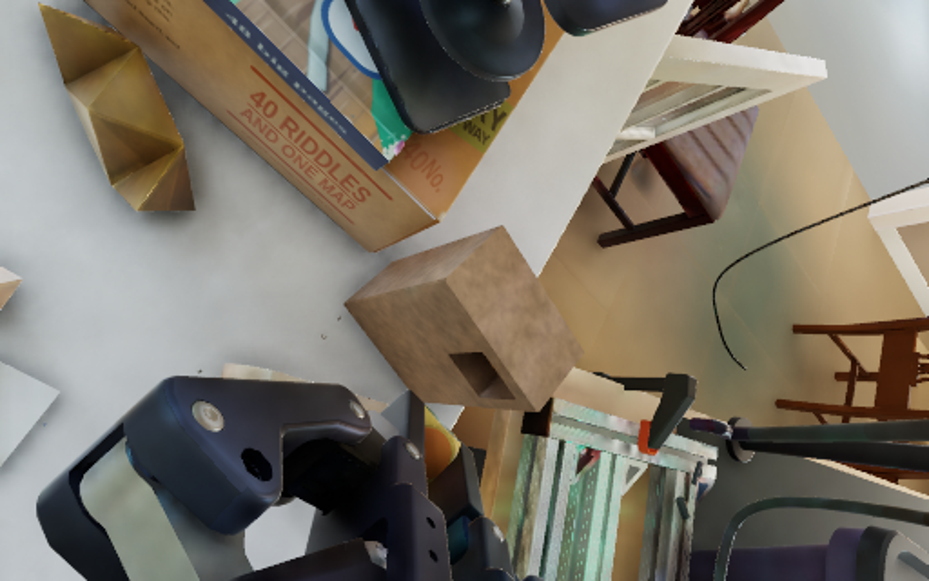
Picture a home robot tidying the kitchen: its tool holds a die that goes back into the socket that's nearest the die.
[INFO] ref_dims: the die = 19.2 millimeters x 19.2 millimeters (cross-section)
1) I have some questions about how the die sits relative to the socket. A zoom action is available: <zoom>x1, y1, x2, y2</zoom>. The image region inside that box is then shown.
<zoom>360, 310, 550, 500</zoom>
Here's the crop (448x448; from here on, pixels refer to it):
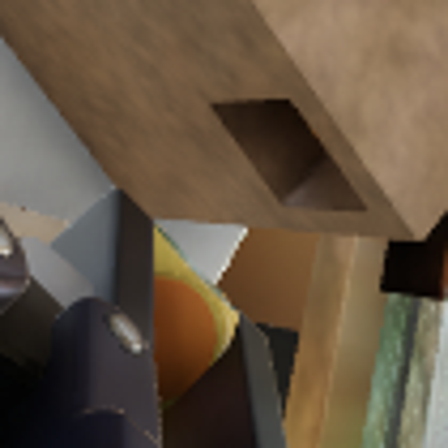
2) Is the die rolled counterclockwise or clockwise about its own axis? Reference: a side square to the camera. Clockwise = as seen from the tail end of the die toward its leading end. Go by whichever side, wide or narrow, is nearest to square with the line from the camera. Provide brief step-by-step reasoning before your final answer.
Across its leading end, its midline runs from x=146, y=216 to x=238, y=313
Square to the camera, that would run from x=144, y=213 to x=241, y=318
So it's rolled about 21° clockwise
Answer: Clockwise
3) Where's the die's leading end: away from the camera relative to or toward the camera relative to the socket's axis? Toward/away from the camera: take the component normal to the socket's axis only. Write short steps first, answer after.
Leading end at x=192, y=265, socket at x=286, y=156
Gap along the axis ≈ 19.1 mm
Pushed straight in, it lands at x=276, y=169
Its miss has a component of 16.4 px away from the camera
Scale that way ≈ 3.08 px/mm
Offset = 16.4 / 3.08 = 5.3 mm
Answer: Away
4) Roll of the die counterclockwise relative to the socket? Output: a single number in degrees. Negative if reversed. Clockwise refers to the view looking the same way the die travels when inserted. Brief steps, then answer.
Across its leading end, its midline runs from x=146, y=216 to x=238, y=313
Matched to the socket, that would run from x=147, y=218 to x=236, y=310
So it's rolled about 5° counterclockwise
Answer: +5
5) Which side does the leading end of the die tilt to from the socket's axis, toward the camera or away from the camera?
Toward
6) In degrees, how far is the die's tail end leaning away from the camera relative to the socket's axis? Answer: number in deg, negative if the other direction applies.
+23
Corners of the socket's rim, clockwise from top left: x=207, y=102, x=291, y=98, x=370, y=212, x=282, y=207
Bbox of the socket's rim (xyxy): [207, 98, 370, 212]
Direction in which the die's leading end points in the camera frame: [0.72, -0.68, 0.14]
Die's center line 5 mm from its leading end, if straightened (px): x=169, y=292
